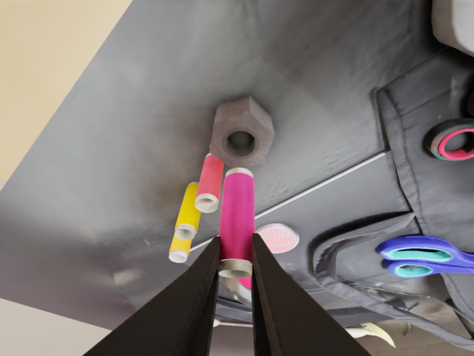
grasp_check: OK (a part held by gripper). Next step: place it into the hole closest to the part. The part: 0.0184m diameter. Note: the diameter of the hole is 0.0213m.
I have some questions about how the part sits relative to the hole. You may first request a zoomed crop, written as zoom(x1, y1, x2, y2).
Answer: zoom(150, 90, 340, 280)
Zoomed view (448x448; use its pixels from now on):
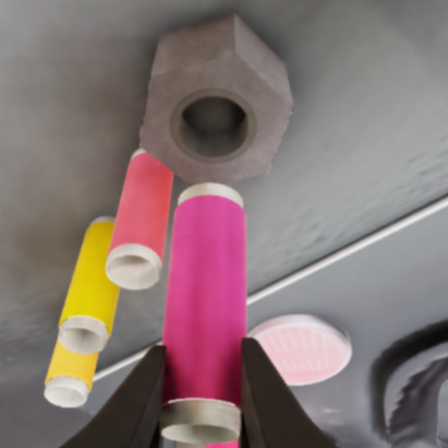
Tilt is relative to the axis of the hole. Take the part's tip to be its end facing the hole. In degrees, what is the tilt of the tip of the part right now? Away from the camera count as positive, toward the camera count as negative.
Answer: -13.1°
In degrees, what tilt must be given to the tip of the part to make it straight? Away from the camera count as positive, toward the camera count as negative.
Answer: +13.1°
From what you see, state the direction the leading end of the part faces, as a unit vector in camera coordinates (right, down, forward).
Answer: [0.04, -0.80, 0.60]
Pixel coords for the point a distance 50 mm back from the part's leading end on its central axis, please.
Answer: [202, 396]
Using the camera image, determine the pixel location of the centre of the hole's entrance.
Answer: [213, 127]
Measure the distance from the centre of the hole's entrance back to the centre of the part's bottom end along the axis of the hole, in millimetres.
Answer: 30 mm
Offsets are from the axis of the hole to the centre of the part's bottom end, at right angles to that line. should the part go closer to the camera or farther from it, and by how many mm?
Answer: closer to the camera, 4 mm
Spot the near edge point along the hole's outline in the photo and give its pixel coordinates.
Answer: [214, 95]
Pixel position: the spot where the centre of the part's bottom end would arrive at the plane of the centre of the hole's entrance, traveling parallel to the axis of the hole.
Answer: [212, 140]
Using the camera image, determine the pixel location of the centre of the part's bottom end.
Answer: [210, 202]
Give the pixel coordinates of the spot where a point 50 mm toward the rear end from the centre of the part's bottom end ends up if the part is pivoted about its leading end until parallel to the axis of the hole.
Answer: [205, 371]
